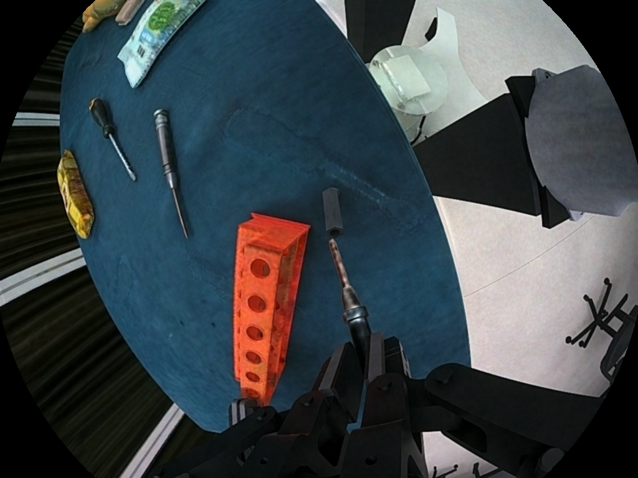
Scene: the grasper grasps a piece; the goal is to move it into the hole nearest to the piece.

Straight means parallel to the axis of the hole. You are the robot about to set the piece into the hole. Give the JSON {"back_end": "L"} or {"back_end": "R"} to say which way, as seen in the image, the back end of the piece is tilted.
{"back_end": "R"}
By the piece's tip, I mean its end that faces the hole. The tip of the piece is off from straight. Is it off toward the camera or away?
toward
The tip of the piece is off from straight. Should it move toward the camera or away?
away
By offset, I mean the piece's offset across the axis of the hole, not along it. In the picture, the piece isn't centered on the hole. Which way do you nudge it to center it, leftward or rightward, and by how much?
Rightward, 3.0 mm
